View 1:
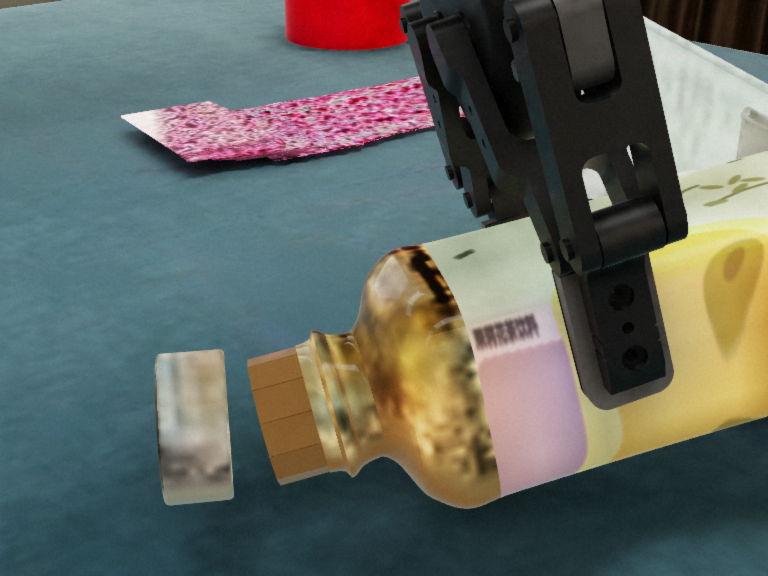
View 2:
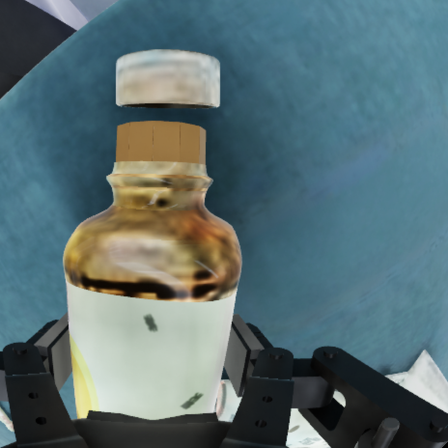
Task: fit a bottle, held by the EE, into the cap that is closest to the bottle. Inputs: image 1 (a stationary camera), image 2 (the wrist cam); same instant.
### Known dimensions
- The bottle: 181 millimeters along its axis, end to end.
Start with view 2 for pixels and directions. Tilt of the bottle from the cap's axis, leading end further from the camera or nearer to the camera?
Further

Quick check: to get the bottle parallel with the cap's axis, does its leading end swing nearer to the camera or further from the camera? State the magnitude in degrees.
Nearer, 12°
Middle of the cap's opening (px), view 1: [228, 423]
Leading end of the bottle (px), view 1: [263, 422]
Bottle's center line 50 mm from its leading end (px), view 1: [440, 372]
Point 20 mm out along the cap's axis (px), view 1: [302, 417]
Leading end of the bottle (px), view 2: [161, 129]
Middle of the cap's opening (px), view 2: [167, 106]
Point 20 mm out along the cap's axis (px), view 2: [167, 156]
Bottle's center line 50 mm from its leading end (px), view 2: [157, 256]
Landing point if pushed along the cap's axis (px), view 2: [161, 105]
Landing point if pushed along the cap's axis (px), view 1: [229, 425]

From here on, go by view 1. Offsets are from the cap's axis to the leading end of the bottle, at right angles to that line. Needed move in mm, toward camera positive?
-2.6 mm

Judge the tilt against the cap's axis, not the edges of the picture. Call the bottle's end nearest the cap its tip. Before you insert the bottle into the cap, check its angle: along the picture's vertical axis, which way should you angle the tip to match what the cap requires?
Up

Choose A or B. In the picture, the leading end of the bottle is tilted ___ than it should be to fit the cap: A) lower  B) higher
A

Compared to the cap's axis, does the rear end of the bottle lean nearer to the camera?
Yes

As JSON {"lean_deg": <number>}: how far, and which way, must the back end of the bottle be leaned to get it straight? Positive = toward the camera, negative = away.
{"lean_deg": -5}
